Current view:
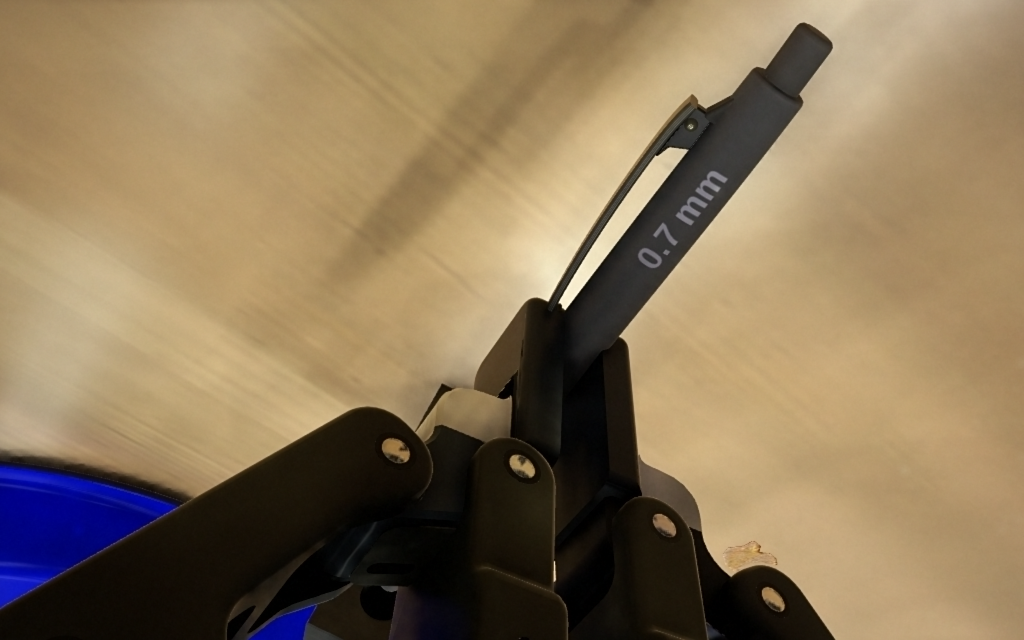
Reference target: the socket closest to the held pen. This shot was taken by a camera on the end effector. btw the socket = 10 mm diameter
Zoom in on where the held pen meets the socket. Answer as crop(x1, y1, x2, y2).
crop(330, 540, 430, 640)
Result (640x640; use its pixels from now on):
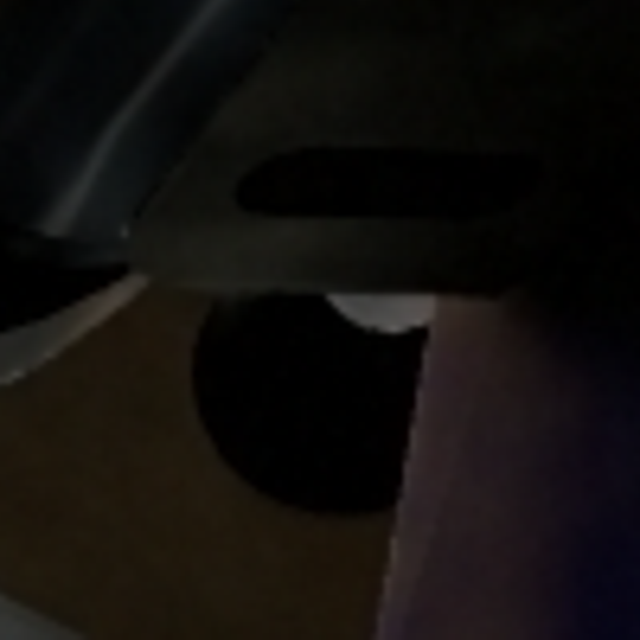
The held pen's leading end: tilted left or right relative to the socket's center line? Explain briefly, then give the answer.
Leading end at (370, 285)
10 mm back along its center line: (506, 106)
If it were straight, that would be at (412, 145)
The difference has a component of 79.2 px right
At about 31.33 px/mm, that's 79.2 / 31.33 = 2.5 mm
Its back end leans asin(2.5 / 10) = 14° that way, so its leading end points left
Answer: Left
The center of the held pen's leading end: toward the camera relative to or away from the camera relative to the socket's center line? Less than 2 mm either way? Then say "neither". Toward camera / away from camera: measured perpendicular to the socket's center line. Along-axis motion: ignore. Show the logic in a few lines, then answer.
Leading end at (370, 285), socket at (340, 373)
Gap along the axis ≈ 6.8 mm
Pushed straight in, it lands at (343, 376)
Its miss has a component of 1.4 px toward the camera
Scale that way ≈ 27.91 px/mm
Offset = 1.4 / 27.91 = 0.1 mm
Answer: neither
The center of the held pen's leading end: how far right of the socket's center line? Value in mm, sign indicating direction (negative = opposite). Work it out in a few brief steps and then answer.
Leading end at (370, 285), socket at (340, 373)
Gap along the axis ≈ 6.8 mm
Pushed straight in, it lands at (343, 376)
Its miss has a component of 2.9 px right
Scale that way ≈ 29.72 px/mm
Offset = 2.9 / 29.72 = 0.1 mm
Answer: 0.1
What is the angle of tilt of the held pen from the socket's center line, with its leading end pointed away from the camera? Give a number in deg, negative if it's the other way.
-15
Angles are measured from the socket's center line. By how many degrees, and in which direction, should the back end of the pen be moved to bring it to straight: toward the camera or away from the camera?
15°, toward the camera
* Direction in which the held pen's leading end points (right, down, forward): [-0.50, 0.71, 0.50]
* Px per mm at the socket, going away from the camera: 27.9
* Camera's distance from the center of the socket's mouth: 22.6 cm
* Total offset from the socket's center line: 0.1 mm
